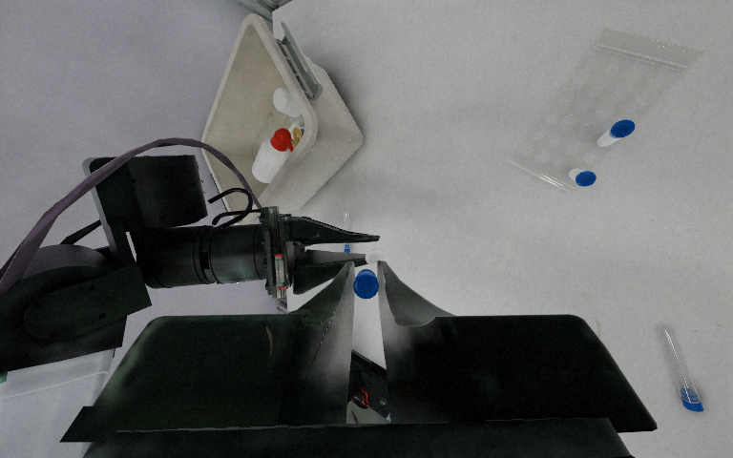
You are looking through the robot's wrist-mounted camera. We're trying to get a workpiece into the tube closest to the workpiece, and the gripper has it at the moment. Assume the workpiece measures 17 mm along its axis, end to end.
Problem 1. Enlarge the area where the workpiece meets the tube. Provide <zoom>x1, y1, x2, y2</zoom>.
<zoom>310, 210, 410, 310</zoom>
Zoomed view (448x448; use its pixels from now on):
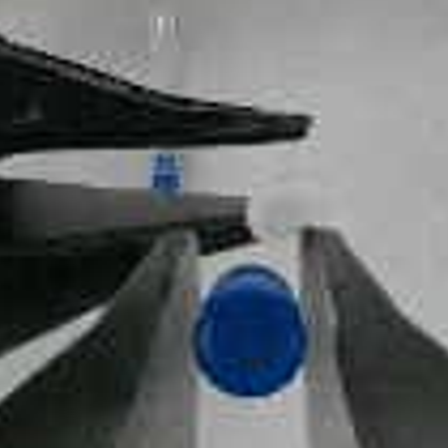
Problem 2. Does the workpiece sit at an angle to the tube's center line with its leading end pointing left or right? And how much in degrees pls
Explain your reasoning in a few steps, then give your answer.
Leading end at (251, 303)
10 mm back along its center line: (250, 326)
If it were straight, that would be at (249, 325)
The difference has a component of 0.5 px right
At about 8.39 px/mm, that's 0.5 / 8.39 = 0.1 mm
Its back end leans asin(0.1 / 10) = 1° that way, so its leading end points left
=> 1 degree left
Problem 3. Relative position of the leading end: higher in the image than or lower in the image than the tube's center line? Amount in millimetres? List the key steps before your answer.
Leading end at (251, 303), tube at (284, 214)
Gap along the axis ≈ 33.6 mm
Pushed straight in, it lands at (255, 247)
Its miss has a component of 33.4 px down in the image
Scale that way ≈ 6.2 px/mm
Offset = 33.4 / 6.2 = 5.4 mm
=> 5.4 mm lower
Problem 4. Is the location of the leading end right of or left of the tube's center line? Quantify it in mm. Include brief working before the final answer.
Leading end at (251, 303), tube at (284, 214)
Gap along the axis ≈ 33.6 mm
Pushed straight in, it lands at (255, 247)
Its miss has a component of 28.9 px left
Scale that way ≈ 6.27 px/mm
Offset = 28.9 / 6.27 = 4.6 mm
=> 4.6 mm left
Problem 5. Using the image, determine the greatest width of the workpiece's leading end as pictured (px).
85
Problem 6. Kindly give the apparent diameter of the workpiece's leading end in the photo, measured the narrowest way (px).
83
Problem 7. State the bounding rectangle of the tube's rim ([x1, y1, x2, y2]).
[248, 178, 319, 249]
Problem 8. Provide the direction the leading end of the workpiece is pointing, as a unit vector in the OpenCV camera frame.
[0.01, -0.07, 1.00]
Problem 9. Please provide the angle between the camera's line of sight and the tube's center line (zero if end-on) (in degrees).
10
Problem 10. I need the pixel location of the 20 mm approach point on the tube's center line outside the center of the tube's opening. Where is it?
(285, 240)
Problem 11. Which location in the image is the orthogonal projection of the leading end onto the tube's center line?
(287, 262)
